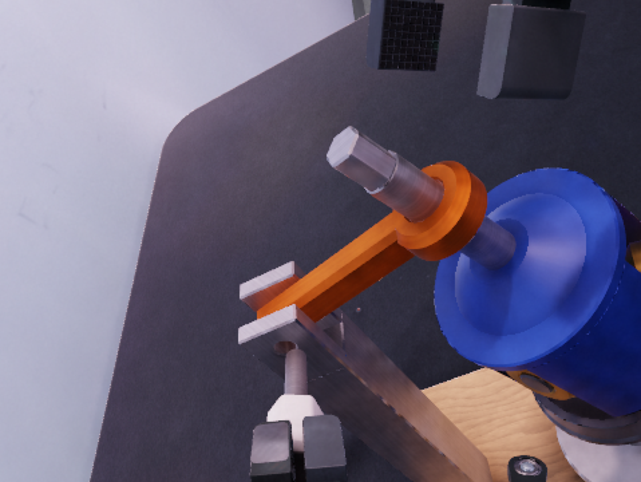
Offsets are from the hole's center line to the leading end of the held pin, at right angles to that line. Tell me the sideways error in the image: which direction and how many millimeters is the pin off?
Right, 3.2 mm
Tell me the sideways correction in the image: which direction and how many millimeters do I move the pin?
Left, 3.2 mm
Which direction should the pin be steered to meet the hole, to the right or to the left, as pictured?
It should be steered to the left.
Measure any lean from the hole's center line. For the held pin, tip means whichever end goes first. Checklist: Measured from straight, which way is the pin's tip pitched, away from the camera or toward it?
The tip is pitched 25.6° away from the camera.
